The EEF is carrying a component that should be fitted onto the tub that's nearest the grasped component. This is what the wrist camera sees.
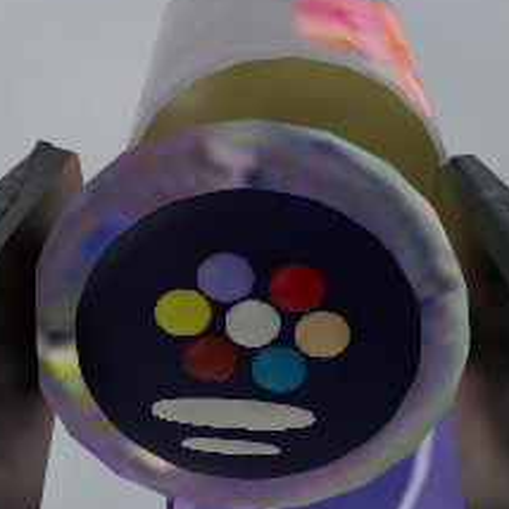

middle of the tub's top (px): [284, 197]
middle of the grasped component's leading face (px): [248, 311]
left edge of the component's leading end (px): [34, 313]
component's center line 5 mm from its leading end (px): [247, 339]
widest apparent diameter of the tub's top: 212 px
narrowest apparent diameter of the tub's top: 176 px
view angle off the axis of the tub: 35°
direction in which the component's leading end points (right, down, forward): [0.02, -0.36, 0.93]
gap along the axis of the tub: 25 mm
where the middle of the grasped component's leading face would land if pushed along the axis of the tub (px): [249, 184]
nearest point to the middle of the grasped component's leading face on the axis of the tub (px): [290, 325]
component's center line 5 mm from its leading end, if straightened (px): [247, 342]

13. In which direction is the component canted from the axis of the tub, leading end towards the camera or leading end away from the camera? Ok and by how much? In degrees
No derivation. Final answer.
away, 4°

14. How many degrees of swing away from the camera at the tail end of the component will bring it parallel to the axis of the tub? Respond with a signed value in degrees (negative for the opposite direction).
4

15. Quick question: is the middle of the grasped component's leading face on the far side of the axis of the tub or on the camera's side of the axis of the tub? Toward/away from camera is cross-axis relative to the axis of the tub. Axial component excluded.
camera's side
